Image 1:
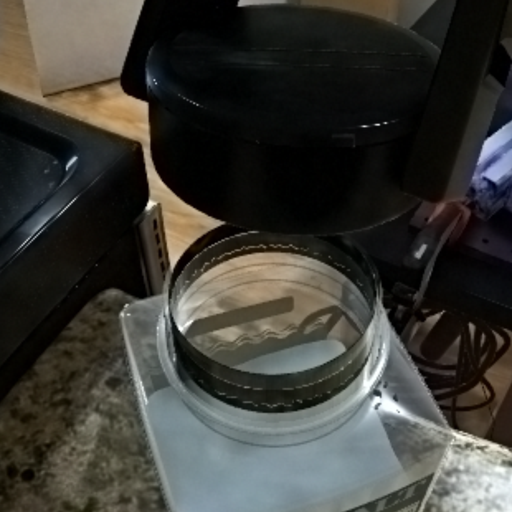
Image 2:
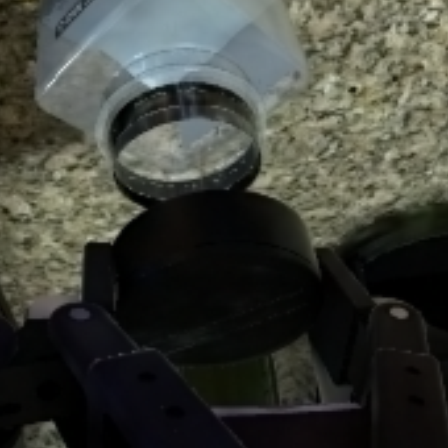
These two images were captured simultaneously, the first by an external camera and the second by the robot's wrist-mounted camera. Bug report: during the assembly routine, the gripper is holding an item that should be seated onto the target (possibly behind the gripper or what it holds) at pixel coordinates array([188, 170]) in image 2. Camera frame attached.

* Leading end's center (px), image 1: (296, 146)
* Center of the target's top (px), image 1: (272, 286)
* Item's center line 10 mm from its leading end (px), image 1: (299, 99)
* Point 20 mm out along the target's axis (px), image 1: (271, 221)
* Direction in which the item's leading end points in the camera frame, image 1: [-0.10, 0.85, 0.52]
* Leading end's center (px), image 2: (210, 258)
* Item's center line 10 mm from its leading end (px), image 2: (214, 289)
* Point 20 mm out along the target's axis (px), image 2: (195, 224)
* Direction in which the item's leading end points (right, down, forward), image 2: [-0.01, -0.78, 0.63]
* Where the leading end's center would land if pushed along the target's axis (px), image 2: (195, 156)
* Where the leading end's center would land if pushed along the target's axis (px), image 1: (293, 270)
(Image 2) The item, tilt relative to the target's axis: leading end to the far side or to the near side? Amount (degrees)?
7° to the far side
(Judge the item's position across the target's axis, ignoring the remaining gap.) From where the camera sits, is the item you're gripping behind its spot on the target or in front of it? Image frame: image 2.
In front
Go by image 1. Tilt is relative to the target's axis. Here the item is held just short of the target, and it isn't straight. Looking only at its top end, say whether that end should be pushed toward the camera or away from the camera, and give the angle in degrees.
Toward the camera, 6°
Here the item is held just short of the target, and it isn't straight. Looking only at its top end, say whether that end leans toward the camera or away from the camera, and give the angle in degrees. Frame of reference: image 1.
Away from the camera, 6°
